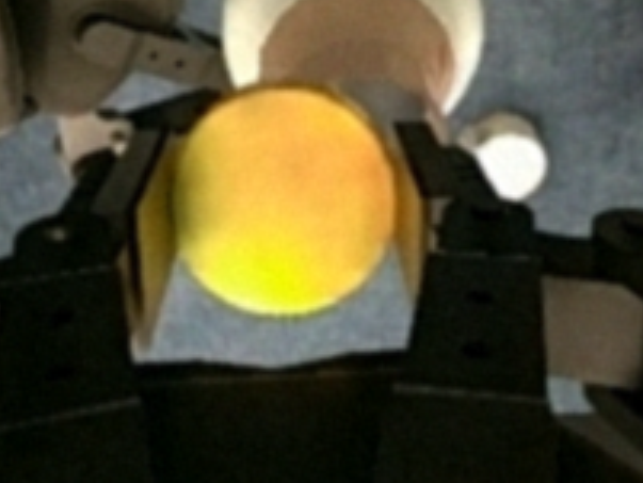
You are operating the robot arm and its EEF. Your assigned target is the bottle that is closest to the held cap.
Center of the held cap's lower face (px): (285,182)
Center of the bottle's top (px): (364,145)
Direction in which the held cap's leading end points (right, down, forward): [-0.05, -0.03, 1.00]
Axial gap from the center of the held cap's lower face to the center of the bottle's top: 10 mm
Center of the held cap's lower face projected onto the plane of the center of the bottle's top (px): (285,151)
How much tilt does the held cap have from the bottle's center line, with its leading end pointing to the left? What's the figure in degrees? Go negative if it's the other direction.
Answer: +1
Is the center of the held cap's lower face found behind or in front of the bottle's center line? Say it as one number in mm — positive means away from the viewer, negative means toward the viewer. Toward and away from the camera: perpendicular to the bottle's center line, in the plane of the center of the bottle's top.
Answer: 0
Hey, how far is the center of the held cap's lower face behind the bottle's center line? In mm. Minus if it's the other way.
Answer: 0
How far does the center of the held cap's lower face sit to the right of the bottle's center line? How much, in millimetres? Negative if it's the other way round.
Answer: -16
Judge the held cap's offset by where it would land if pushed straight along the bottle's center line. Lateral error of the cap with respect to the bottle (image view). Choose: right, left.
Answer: Left
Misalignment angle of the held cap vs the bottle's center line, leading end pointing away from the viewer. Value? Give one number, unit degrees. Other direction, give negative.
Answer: +26
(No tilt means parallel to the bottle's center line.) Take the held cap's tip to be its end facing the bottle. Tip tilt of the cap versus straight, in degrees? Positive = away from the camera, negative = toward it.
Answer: +26°
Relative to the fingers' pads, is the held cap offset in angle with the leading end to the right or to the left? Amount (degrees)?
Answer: 0°
